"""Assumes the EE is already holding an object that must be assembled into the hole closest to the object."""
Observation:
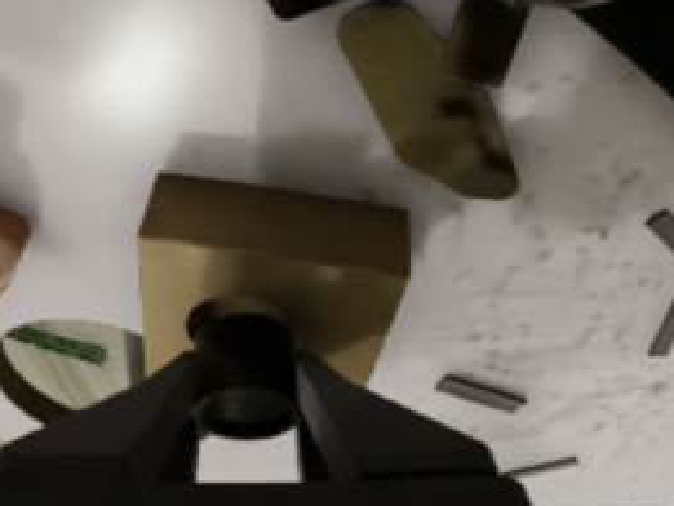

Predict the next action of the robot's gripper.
Tilt the object's rear end 8 degrees to the left, pivoting on its leading end. Shift the object 1.7 mm to the left. Then push it straight in.
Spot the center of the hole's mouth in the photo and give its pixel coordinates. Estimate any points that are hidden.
[240, 332]
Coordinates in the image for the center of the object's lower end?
[246, 343]
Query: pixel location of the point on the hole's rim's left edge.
[185, 323]
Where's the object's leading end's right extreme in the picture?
[297, 346]
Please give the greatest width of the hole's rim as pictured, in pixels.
112
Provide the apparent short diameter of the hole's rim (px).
67
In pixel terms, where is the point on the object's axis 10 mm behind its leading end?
[246, 380]
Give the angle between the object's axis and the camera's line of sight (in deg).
55
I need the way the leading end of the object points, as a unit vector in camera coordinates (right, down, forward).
[0.00, -0.81, 0.59]
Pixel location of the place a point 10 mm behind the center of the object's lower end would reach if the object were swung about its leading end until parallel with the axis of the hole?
[240, 379]
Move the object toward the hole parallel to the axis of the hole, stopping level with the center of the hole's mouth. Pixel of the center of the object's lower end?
[247, 335]
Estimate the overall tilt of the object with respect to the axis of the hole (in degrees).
8
